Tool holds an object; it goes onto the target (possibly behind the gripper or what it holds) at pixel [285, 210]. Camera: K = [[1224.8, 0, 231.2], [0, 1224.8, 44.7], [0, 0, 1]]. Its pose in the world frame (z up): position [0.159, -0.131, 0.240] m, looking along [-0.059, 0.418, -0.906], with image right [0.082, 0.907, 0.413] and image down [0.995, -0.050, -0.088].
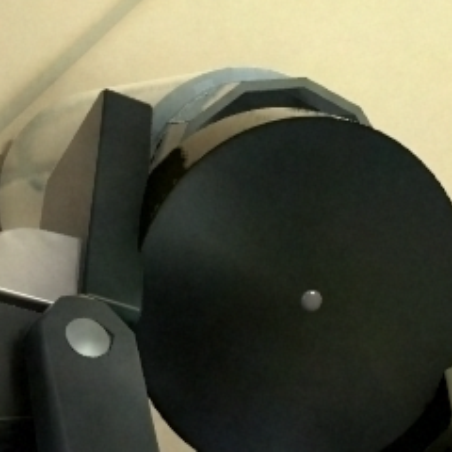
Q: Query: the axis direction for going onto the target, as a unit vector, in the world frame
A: [0.00, 0.00, -1.00]
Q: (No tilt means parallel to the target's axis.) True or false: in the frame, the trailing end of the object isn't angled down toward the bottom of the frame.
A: False
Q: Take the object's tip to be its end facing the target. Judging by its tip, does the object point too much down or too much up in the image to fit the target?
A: up
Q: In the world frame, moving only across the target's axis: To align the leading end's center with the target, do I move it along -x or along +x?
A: -x
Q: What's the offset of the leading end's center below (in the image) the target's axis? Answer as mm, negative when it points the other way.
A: +9
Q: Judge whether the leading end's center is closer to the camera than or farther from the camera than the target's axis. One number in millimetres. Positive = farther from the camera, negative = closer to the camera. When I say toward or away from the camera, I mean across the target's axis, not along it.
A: -6
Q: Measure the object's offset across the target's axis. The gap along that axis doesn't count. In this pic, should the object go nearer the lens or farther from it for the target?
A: Farther
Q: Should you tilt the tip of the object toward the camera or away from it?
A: toward
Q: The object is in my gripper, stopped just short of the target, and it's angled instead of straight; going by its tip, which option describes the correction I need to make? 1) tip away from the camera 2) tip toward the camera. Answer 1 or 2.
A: 2
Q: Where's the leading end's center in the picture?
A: (275, 277)
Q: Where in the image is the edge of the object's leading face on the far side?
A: (426, 297)
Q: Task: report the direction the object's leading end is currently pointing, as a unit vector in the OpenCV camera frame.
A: [-0.31, -0.05, 0.95]
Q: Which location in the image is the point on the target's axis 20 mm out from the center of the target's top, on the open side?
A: (357, 215)
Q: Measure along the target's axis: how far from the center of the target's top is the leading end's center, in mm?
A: 12 mm
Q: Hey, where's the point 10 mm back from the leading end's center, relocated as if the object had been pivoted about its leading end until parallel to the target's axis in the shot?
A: (312, 284)
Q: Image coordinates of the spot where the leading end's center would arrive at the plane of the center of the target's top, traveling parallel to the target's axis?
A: (238, 270)
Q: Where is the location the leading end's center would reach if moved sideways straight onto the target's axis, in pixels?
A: (324, 213)
